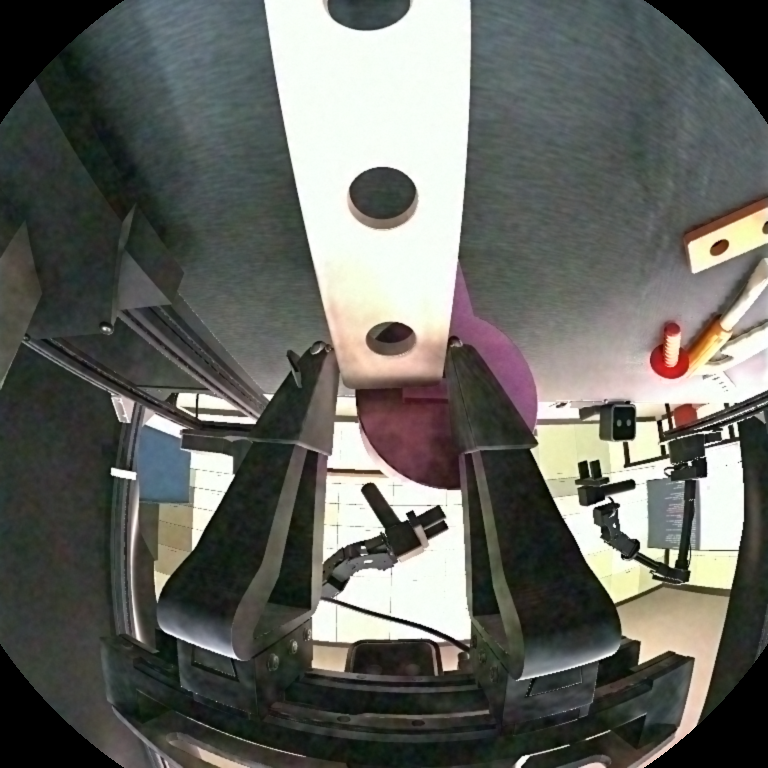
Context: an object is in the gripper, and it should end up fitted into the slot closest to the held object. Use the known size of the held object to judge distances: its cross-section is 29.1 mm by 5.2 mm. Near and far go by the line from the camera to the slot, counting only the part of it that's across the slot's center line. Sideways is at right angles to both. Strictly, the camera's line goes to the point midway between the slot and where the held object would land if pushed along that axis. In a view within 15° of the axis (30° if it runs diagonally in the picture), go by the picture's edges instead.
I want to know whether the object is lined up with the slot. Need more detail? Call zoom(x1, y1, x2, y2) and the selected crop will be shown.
zoom(240, 20, 710, 490)
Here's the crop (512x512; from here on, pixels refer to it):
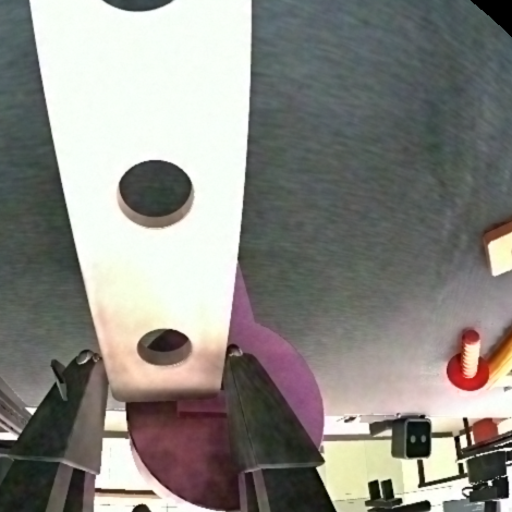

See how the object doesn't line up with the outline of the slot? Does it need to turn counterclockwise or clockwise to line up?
clockwise

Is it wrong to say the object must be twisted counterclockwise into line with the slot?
Yes

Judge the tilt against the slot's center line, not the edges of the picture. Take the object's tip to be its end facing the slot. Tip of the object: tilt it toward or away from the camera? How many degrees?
Away, 11.5°

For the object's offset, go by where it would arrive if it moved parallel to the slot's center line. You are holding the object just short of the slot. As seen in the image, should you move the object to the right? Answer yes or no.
Yes

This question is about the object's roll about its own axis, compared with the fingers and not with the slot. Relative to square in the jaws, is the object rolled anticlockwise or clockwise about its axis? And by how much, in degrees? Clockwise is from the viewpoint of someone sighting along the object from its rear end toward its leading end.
anticlockwise, 2.3 degrees

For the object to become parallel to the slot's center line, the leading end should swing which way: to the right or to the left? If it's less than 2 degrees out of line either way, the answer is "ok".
left

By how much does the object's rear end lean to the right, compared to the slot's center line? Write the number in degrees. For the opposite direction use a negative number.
-12.4
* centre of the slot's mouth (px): (232, 404)
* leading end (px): (166, 394)
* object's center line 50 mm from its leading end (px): (156, 228)
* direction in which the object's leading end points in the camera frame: [0.05, 0.58, 0.81]
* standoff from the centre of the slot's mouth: 2.6 mm
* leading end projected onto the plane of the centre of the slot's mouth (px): (165, 397)
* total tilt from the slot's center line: 16.8 degrees
